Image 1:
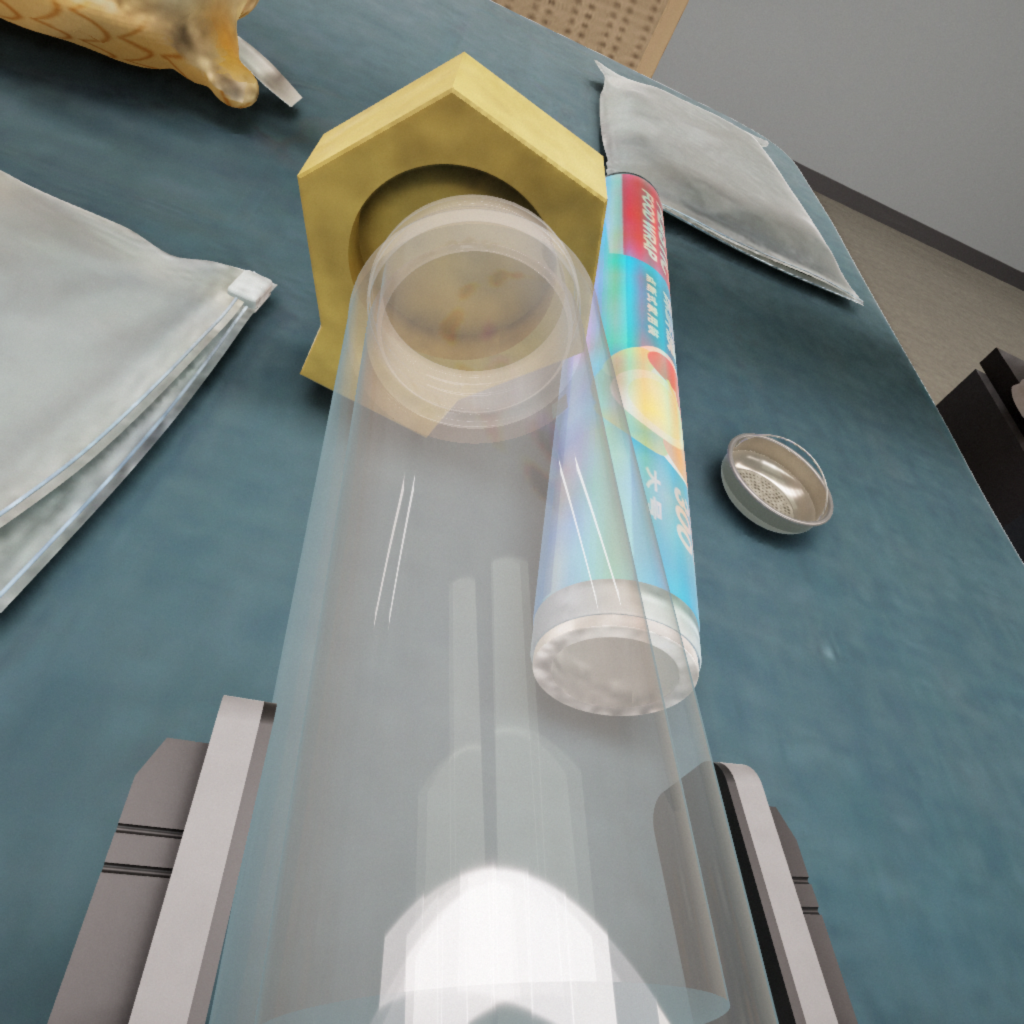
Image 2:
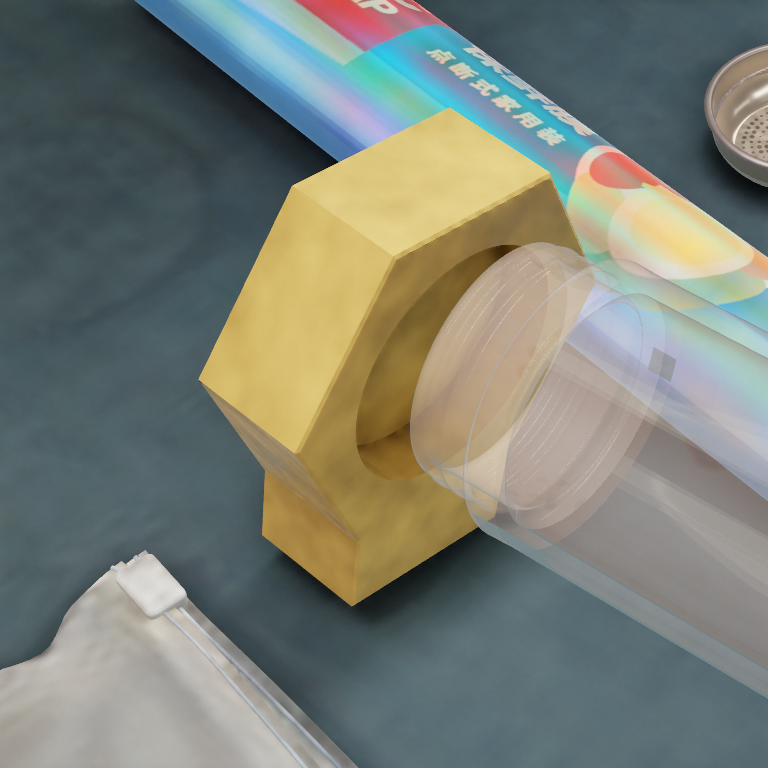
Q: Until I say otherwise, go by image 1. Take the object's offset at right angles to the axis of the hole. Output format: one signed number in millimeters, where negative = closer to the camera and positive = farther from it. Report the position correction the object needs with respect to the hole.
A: -2.8

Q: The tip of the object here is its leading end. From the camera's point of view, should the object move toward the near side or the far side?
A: Toward the near side.

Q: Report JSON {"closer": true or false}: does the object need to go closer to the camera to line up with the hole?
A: {"closer": true}

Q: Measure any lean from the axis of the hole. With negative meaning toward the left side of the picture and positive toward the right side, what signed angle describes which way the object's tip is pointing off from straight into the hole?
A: -5.6°

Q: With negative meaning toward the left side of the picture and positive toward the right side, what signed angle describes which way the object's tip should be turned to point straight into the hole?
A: +5.6°

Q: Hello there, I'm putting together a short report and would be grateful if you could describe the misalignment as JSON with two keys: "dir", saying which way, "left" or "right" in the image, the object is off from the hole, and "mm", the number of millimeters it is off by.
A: {"dir": "right", "mm": 7.3}

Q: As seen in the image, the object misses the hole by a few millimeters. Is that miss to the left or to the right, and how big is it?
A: To the right, 7.3 mm
